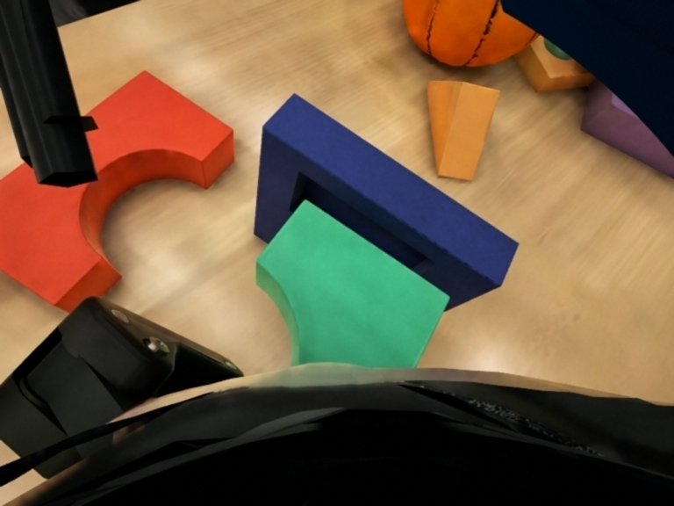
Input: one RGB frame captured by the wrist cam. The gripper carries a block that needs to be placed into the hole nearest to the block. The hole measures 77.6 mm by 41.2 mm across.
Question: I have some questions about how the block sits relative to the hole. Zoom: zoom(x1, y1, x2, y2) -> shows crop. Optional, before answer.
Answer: zoom(190, 80, 530, 420)
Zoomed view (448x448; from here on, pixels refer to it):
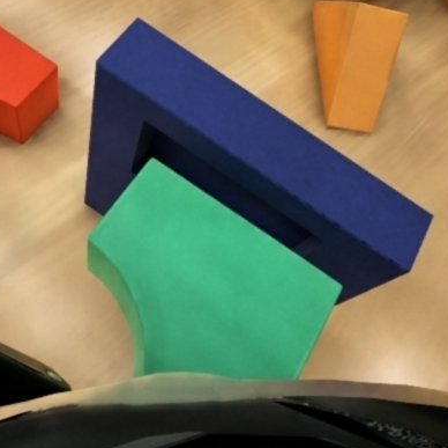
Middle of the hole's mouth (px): (218, 203)
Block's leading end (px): (232, 237)
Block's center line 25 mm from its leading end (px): (196, 293)
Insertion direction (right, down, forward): [0.51, -0.75, 0.42]
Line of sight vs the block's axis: 66 degrees
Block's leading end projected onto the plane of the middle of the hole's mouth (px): (252, 206)
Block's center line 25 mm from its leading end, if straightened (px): (197, 293)
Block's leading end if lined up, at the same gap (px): (199, 232)
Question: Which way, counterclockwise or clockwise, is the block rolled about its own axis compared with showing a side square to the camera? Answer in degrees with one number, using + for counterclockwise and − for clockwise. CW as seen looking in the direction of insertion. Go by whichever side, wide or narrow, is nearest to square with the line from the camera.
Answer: -4
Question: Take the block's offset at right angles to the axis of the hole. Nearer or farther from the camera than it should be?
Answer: nearer
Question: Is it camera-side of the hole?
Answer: Yes.
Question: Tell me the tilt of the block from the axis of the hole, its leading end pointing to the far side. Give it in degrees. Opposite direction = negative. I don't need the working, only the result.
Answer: -3
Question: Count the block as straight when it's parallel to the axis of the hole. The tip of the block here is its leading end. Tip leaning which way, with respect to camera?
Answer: Toward the camera.
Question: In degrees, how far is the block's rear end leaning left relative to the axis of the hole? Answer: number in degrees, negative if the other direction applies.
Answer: 0
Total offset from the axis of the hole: 17.0 mm
